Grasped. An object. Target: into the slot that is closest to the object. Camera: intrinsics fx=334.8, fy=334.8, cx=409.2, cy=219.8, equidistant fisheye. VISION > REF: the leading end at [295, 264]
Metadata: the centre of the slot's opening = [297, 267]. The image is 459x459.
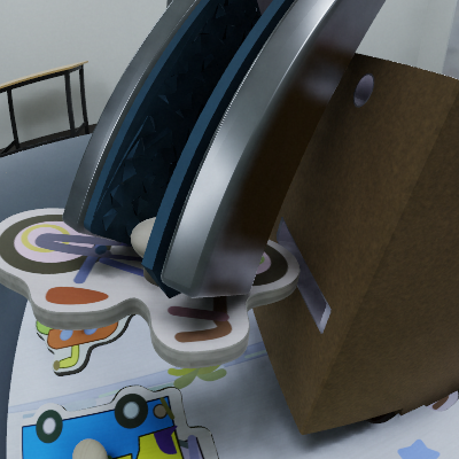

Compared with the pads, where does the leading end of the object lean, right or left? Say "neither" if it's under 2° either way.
right
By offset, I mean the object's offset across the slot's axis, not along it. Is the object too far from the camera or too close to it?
Too close to the camera, by 1.7 mm.
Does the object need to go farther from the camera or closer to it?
Farther from the camera, by 1.7 mm.
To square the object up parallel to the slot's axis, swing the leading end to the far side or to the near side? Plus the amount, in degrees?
1° to the far side
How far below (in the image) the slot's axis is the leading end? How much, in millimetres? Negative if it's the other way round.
-0.7
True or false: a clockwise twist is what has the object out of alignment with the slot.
False
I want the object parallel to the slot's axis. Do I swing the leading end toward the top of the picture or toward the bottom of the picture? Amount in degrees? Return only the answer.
0°
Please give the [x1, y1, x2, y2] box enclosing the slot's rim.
[277, 220, 327, 327]
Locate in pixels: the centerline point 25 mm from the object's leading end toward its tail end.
[188, 256]
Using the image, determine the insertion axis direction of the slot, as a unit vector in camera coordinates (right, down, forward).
[0.74, 0.11, 0.66]
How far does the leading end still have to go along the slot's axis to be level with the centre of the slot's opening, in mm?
1.3 mm
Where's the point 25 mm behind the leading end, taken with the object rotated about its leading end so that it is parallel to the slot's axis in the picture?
[189, 257]
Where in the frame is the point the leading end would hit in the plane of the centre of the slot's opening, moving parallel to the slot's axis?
[300, 264]
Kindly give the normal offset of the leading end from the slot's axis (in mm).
1.8
